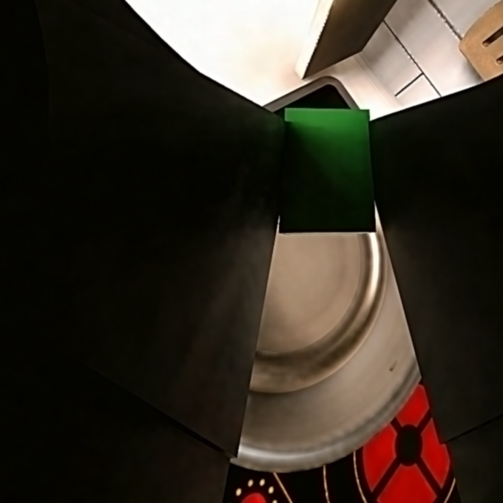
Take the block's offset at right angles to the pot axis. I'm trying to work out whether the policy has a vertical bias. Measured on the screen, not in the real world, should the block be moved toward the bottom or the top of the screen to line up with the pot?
Bottom

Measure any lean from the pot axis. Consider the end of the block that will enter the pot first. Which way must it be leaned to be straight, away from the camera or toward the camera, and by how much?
Toward the camera, 14°

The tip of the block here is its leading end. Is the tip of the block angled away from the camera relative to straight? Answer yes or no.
yes

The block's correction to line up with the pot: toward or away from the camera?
Toward
